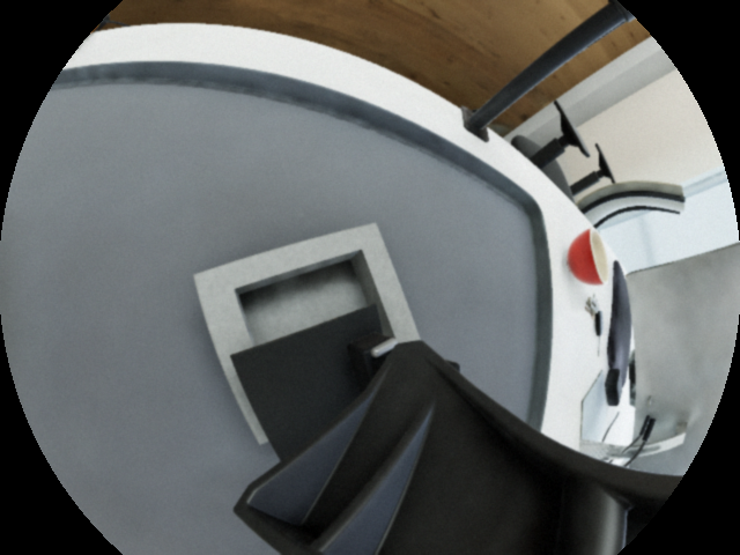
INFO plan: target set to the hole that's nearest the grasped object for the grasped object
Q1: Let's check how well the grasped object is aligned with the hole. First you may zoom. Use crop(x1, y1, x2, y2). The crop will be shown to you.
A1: crop(160, 185, 530, 555)
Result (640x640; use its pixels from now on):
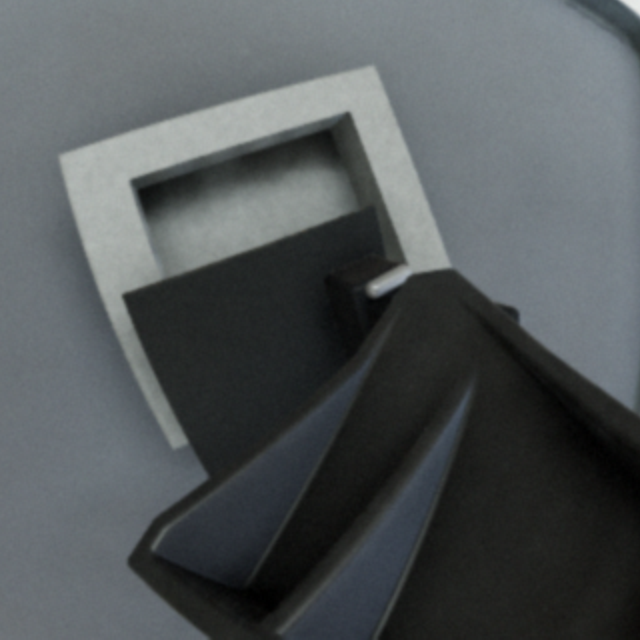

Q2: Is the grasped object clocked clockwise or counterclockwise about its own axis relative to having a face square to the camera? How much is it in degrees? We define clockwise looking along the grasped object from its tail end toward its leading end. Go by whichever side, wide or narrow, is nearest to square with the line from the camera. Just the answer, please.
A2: 27 degrees clockwise

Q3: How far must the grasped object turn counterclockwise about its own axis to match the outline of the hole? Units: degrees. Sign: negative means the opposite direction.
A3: +2

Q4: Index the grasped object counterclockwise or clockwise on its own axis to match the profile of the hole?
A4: Counterclockwise

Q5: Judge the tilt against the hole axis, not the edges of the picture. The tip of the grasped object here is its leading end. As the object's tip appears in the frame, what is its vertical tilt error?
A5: Tip tilted up

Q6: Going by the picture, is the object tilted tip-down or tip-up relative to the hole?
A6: tip-up

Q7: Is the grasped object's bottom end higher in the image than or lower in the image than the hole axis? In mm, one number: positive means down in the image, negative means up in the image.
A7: +30

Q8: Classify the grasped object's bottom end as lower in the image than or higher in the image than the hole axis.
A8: Lower

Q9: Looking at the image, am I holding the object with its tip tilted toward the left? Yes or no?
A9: Yes
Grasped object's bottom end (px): (288, 348)
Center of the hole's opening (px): (280, 240)
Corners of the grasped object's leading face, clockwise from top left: (121, 293), (371, 204), (409, 374), (210, 479)
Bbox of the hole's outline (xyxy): [128, 111, 416, 382]
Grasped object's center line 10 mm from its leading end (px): (305, 362)
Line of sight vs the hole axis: 12 degrees
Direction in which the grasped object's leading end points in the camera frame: [-0.55, 0.00, 0.83]
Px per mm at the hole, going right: 3.3

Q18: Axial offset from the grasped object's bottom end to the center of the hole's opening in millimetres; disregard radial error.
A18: Unclear when looking along the axis: roughly 0 to 14 mm. A look from the side would help.
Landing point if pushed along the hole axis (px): (279, 340)
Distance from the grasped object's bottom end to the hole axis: 30 mm
